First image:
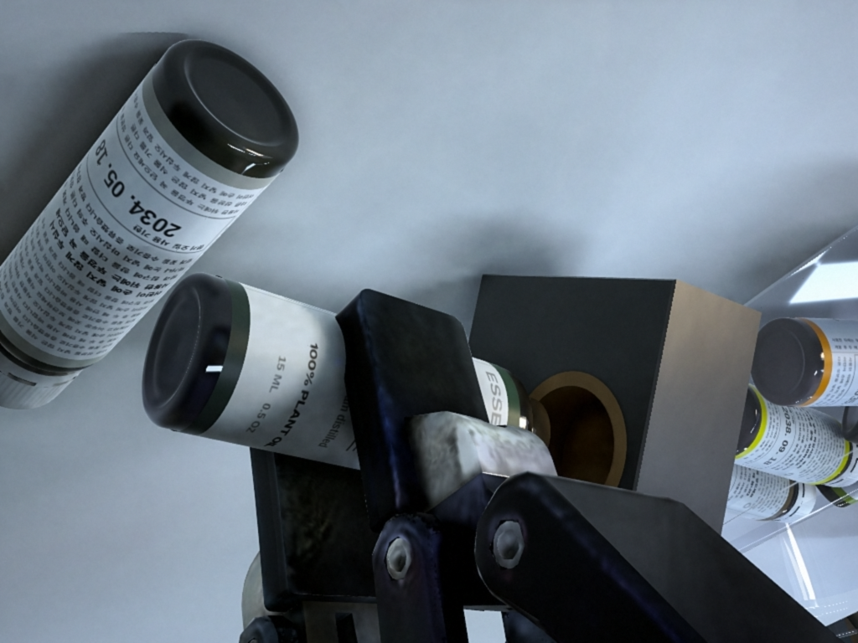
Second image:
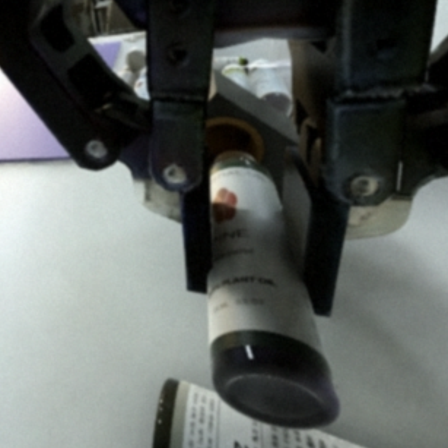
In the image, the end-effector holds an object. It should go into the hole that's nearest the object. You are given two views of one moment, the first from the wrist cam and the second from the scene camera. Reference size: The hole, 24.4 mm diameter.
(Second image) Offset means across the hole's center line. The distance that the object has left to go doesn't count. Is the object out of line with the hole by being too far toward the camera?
No
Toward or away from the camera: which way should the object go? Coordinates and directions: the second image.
Toward the camera
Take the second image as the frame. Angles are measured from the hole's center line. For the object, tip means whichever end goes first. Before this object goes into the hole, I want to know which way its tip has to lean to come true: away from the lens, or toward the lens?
Away from the lens
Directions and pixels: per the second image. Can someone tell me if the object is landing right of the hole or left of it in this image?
It's landing right of it.
